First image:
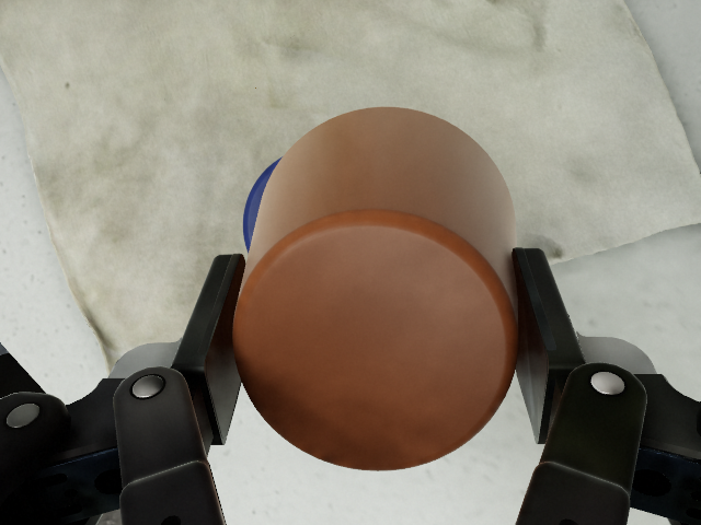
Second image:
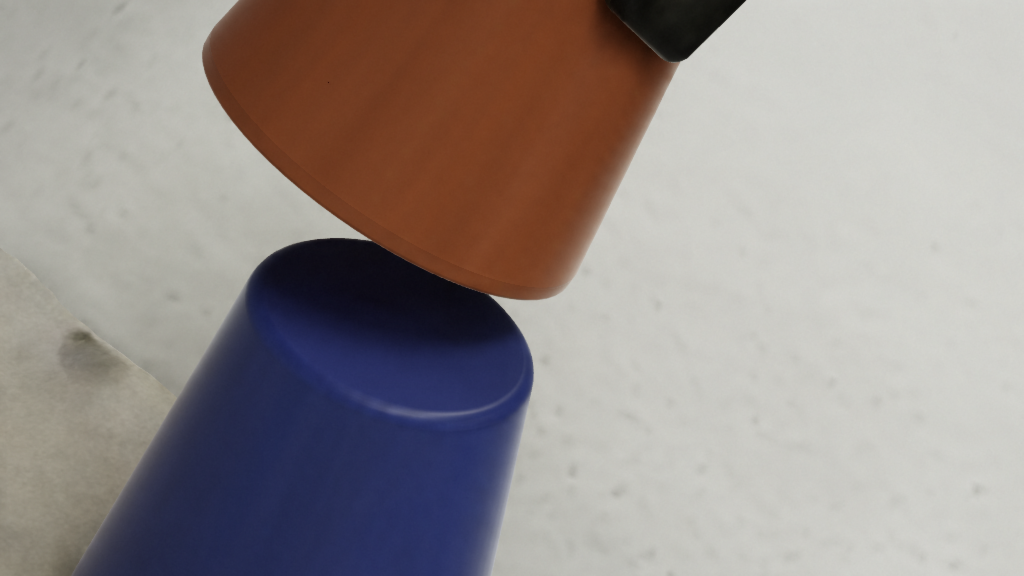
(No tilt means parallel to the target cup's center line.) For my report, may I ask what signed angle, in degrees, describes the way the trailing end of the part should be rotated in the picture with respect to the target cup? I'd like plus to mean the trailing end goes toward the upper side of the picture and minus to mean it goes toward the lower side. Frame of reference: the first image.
+17°
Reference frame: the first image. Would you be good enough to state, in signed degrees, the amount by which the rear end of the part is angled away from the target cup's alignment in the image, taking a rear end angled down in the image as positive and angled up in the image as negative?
+17°
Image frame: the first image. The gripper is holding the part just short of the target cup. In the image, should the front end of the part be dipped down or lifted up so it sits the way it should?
down
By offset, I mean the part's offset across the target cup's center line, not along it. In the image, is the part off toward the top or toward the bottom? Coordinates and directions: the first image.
Bottom
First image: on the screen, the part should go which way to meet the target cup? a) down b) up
b
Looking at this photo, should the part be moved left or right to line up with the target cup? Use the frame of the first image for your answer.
It should be moved left.
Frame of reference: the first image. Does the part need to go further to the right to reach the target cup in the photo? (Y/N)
N
